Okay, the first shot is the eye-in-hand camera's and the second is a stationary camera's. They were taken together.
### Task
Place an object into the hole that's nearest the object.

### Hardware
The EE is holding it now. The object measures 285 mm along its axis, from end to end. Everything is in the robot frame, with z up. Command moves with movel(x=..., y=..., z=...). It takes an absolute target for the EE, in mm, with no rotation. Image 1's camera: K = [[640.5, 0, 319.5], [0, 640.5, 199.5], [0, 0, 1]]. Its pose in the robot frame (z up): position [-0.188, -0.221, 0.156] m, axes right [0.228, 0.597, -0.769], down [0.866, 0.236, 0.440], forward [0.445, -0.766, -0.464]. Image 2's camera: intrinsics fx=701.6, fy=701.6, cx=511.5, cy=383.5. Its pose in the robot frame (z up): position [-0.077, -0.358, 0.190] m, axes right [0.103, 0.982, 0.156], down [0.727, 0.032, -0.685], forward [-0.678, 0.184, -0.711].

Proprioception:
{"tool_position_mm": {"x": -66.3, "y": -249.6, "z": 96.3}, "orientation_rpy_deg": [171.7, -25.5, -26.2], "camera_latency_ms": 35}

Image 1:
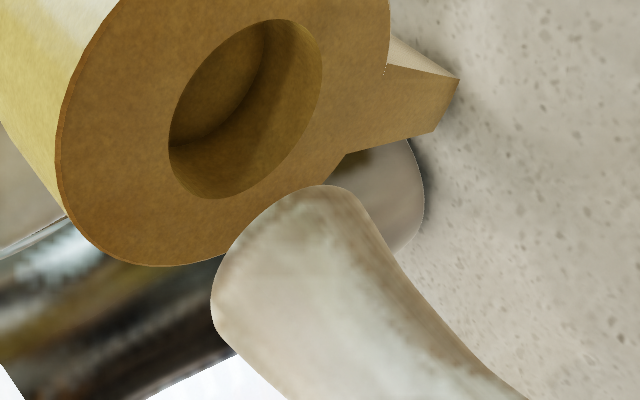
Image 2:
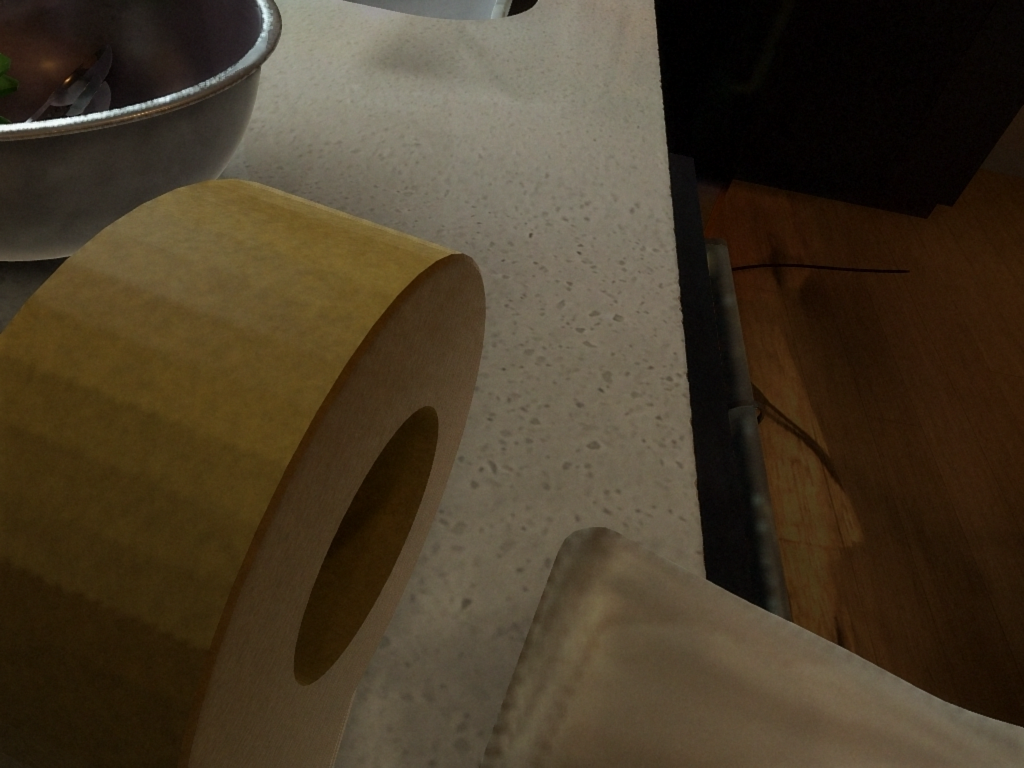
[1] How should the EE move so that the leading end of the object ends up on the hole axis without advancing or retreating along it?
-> movel(x=-82.2, y=-242.0, z=83.6)
